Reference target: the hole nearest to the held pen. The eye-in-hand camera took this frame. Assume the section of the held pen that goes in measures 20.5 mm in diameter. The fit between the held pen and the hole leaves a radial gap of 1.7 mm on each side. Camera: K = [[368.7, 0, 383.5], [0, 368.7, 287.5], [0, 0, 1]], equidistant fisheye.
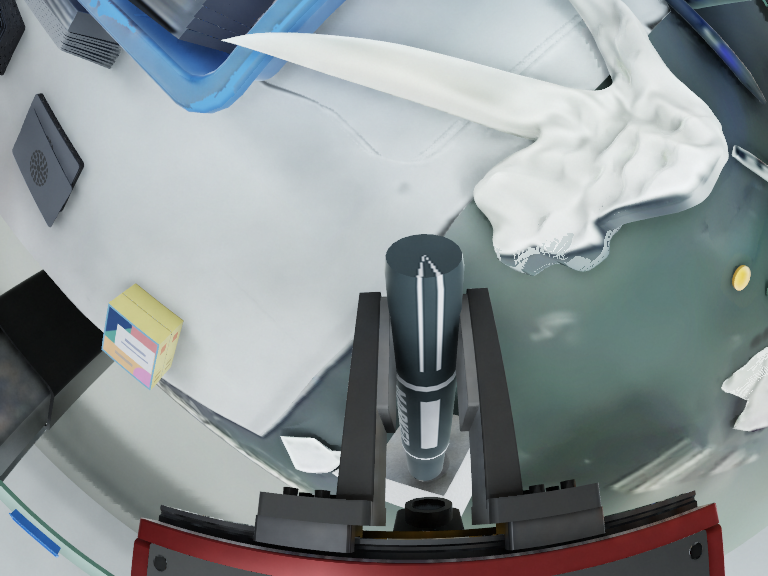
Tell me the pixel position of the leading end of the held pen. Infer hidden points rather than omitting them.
(425, 464)

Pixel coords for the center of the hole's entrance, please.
(429, 465)

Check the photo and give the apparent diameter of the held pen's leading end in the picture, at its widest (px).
36 px

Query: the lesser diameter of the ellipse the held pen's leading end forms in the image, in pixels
32 px

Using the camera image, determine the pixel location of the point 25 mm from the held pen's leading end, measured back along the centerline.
(425, 445)

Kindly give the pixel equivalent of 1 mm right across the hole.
1.7

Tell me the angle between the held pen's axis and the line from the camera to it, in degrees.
22.7°

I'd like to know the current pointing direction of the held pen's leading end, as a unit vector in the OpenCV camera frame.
[0.09, 0.77, 0.64]

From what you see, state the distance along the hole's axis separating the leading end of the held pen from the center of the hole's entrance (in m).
0.0091 m

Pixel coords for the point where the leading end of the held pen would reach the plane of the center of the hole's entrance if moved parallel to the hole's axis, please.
(429, 473)

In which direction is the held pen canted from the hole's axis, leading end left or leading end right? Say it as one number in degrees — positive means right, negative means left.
-9.3

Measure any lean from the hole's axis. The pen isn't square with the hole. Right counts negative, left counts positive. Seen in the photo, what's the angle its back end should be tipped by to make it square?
9.3°

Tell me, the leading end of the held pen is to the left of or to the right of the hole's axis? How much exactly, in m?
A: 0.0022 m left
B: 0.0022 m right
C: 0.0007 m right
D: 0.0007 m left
A

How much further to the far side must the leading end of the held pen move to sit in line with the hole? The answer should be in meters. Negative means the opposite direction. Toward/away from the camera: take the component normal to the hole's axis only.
0.0057

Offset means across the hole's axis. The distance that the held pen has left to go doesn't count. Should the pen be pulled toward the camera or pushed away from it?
pushed

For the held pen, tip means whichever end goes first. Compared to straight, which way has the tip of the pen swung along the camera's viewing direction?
Away from the camera
